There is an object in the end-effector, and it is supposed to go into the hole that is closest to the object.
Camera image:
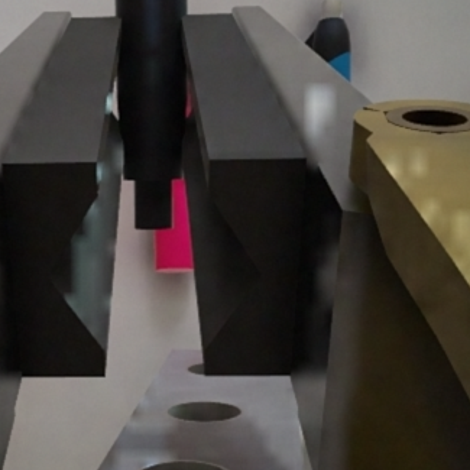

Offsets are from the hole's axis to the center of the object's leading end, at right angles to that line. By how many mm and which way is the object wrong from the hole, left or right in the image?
7.5 mm left
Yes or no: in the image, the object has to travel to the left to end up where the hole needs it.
No
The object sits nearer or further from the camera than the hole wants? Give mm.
Nearer, 6.8 mm.
